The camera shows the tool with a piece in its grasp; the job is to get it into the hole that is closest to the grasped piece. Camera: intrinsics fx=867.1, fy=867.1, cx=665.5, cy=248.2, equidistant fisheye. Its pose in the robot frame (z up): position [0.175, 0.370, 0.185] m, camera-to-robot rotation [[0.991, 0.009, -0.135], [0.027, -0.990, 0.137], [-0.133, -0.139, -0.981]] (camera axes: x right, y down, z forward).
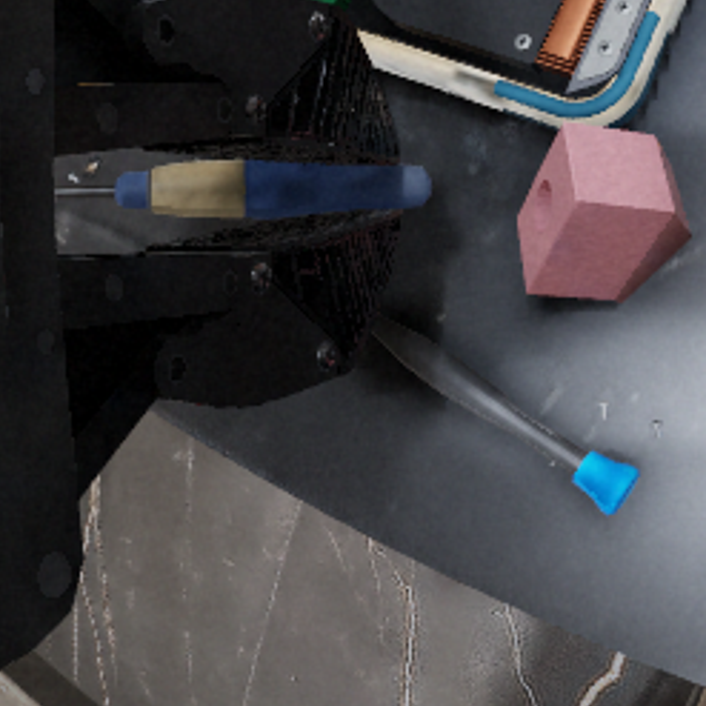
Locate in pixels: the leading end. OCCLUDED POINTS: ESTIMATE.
(429, 186)
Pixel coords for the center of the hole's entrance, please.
(542, 207)
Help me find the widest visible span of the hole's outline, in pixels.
55 px
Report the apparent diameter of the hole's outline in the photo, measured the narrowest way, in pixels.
17 px
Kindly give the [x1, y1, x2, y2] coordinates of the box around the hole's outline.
[533, 180, 551, 234]
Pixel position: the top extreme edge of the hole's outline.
(545, 179)
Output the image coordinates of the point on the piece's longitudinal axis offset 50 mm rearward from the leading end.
(218, 189)
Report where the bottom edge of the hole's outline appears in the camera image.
(539, 234)
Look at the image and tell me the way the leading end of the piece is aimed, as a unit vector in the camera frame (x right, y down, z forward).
[0.87, -0.03, 0.49]
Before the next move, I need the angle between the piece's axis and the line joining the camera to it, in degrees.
76 degrees
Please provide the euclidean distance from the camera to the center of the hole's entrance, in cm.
20.6 cm
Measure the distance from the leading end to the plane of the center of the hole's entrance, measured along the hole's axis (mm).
26.0 mm
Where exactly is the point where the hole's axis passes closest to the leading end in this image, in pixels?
(435, 195)
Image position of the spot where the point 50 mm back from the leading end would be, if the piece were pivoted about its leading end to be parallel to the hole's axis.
(220, 164)
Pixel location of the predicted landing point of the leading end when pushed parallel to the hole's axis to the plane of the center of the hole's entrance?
(533, 198)
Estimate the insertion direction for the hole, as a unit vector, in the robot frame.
[0.82, 0.00, -0.57]
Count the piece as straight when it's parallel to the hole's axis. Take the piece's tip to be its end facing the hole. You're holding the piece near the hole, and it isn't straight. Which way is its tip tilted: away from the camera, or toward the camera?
away
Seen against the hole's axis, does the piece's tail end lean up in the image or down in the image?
Down
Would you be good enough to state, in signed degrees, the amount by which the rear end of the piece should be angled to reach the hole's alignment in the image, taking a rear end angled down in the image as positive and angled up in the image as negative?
-6°
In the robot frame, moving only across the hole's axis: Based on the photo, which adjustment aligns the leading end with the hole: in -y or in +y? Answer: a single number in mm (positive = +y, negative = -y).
-3.5
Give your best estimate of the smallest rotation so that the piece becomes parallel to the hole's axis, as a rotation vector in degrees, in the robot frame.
[-4, -2, -6]
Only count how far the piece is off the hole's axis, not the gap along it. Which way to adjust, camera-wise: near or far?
Near.
